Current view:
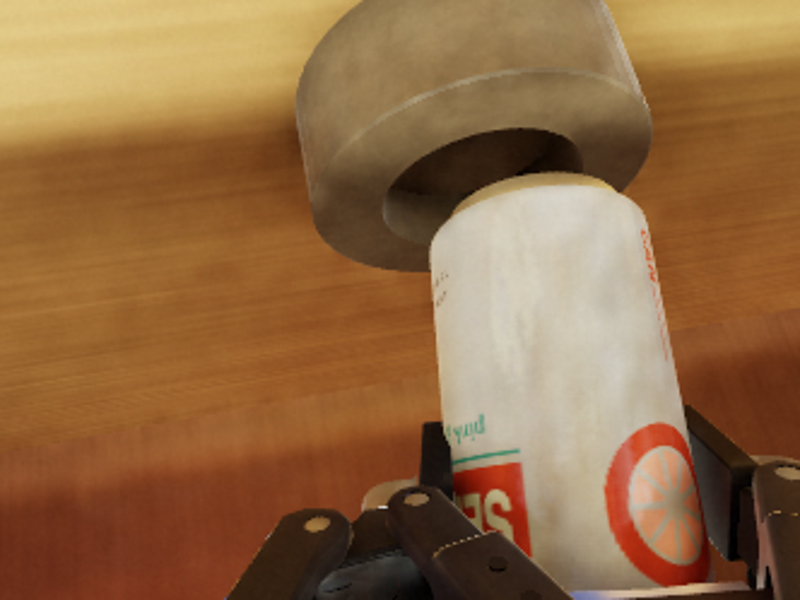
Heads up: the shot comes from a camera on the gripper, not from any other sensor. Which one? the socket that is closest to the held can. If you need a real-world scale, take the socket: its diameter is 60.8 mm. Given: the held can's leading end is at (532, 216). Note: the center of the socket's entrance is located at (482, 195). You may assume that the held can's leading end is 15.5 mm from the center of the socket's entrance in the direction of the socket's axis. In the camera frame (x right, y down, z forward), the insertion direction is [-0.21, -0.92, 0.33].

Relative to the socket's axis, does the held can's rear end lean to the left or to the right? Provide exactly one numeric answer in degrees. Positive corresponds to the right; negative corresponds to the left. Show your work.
Leading end at (532, 216)
50 mm back along its center line: (555, 394)
If it were straight, that would be at (584, 389)
The difference has a component of 29.0 px to the left
At about 4.06 px/mm, that's 29.0 / 4.06 = 7.1 mm
Its rear end leans asin(7.1 / 50) = 8° that way, so its leading end points to the right
So: -8
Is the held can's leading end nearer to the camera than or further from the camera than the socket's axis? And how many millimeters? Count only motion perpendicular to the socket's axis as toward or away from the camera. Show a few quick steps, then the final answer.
Leading end at (532, 216), socket at (482, 195)
Gap along the axis ≈ 15.5 mm
Pushed straight in, it lands at (517, 169)
Its miss has a component of 14.2 px nearer to the camera
Scale that way ≈ 1.77 px/mm
Offset = 14.2 / 1.77 = 8.0 mm
So: 8.0 mm nearer
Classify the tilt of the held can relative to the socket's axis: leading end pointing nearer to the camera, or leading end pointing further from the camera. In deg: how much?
0°
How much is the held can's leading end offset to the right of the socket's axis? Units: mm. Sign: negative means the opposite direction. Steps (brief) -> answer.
Leading end at (532, 216), socket at (482, 195)
Gap along the axis ≈ 15.5 mm
Pushed straight in, it lands at (517, 169)
Its miss has a component of 40.9 px to the right
Scale that way ≈ 3.48 px/mm
Offset = 40.9 / 3.48 = 11.8 mm
So: 11.8
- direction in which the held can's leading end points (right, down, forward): [-0.07, -0.95, 0.30]
